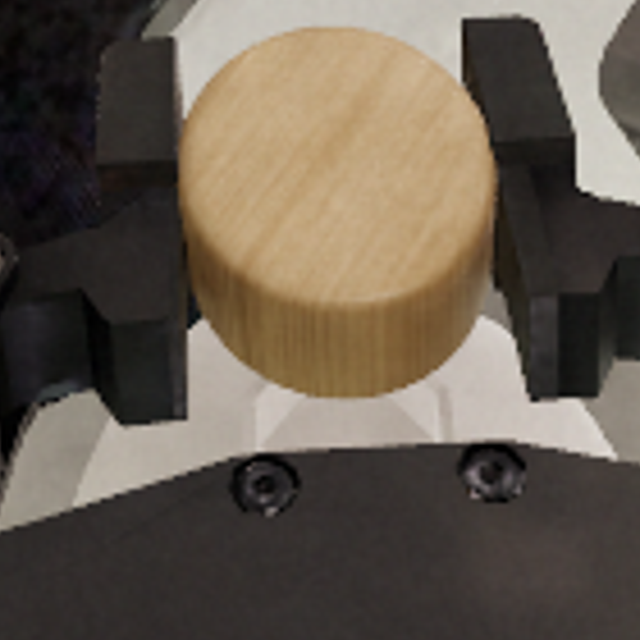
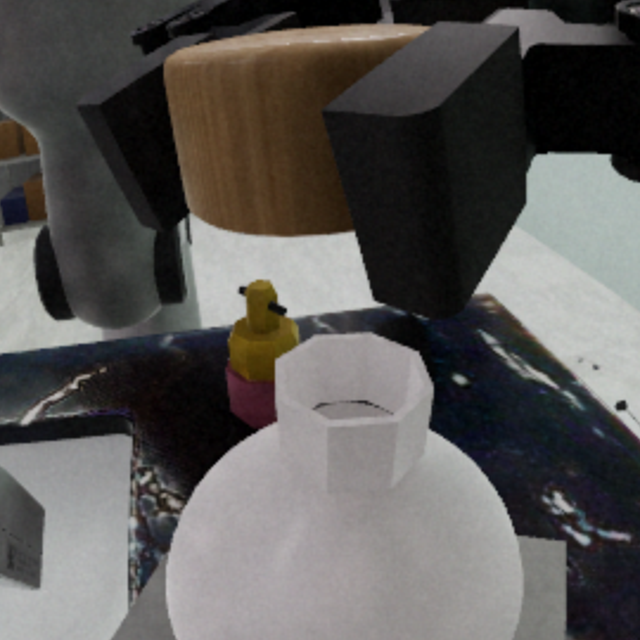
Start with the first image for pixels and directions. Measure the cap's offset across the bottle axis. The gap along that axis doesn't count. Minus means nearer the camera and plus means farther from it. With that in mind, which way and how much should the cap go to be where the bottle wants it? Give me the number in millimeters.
-7.0 mm
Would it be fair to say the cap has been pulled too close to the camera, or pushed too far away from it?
pushed
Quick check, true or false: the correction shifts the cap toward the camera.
True
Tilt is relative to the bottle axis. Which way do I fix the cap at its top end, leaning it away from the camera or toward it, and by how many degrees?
Toward the camera, 6°
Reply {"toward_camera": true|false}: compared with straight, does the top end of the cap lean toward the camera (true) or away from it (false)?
{"toward_camera": false}
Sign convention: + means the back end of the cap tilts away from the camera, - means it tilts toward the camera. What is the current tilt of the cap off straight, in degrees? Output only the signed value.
+6
